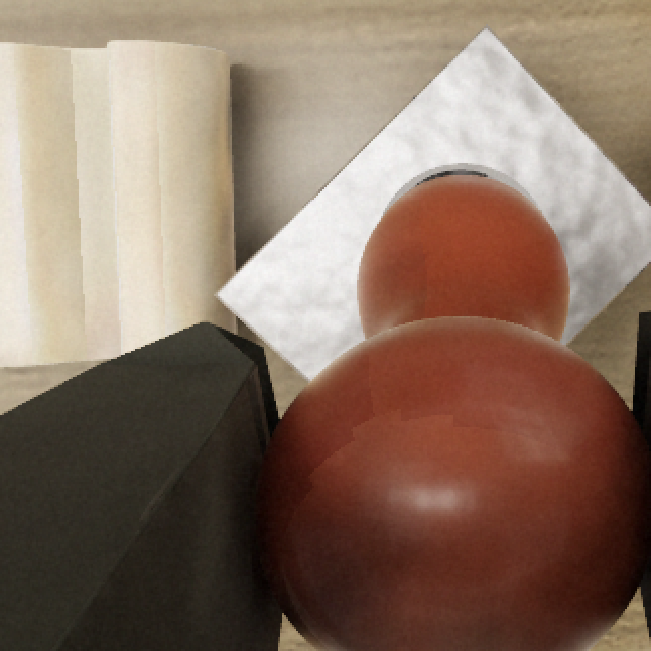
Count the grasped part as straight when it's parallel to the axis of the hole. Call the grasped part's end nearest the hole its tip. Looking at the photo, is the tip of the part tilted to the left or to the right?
To the right.
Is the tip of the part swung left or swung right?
It's swung right.
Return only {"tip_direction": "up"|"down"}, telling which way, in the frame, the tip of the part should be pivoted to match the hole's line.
{"tip_direction": "down"}
